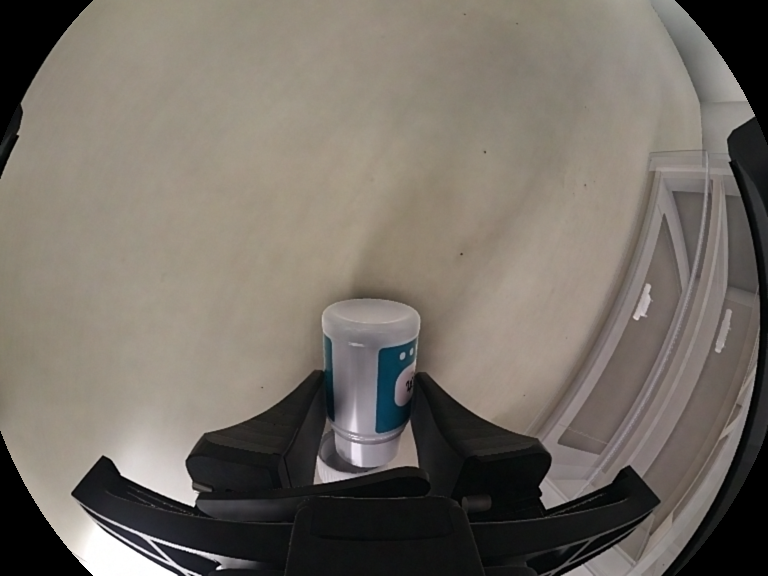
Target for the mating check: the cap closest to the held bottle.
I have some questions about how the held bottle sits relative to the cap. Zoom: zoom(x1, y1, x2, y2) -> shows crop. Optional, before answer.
zoom(240, 290, 480, 530)
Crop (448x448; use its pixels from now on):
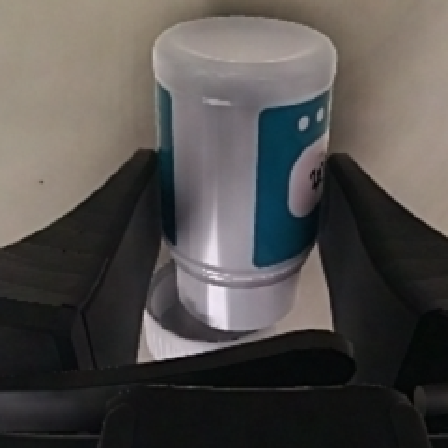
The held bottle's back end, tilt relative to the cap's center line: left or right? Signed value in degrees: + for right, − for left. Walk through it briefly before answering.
Leading end at (238, 287)
50 mm back along its center line: (242, 118)
If it were straight, that would be at (244, 118)
The difference has a component of 2.2 px left
At about 4.67 px/mm, that's 2.2 / 4.67 = 0.5 mm
Its back end leans asin(0.5 / 50) = 1° that way, so its leading end points right
Answer: -1
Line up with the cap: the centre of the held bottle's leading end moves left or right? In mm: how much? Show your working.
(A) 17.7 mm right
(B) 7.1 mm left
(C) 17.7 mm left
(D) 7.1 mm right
Leading end at (238, 287), cap at (210, 293)
Gap along the axis ≈ 2.4 mm
Pushed straight in, it lands at (238, 294)
Its miss has a component of 27.5 px right
Scale that way ≈ 3.85 px/mm
Offset = 27.5 / 3.85 = 7.1 mm
Answer: B
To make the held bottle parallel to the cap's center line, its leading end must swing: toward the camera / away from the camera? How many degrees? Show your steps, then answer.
If it were straight, the held bottle would be seen about 46° from end-on
It's seen about 46° from end-on
Its back end leans 46 - 46 = 0°
Answer: 0°
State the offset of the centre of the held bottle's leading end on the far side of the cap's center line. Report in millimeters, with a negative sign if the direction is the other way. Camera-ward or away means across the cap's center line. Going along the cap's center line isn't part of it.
0.0
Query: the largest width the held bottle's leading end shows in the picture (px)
120 px
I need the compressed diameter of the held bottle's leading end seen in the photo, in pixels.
79 px
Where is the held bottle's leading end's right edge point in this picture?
(298, 287)
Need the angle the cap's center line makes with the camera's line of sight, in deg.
46°
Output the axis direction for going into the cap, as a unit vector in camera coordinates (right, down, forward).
[-0.05, 0.98, 0.21]
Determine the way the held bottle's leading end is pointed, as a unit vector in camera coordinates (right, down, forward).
[-0.04, 0.98, 0.21]
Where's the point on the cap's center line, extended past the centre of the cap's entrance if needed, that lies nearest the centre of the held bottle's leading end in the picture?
(210, 287)
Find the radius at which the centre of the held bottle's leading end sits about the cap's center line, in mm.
7.1 mm
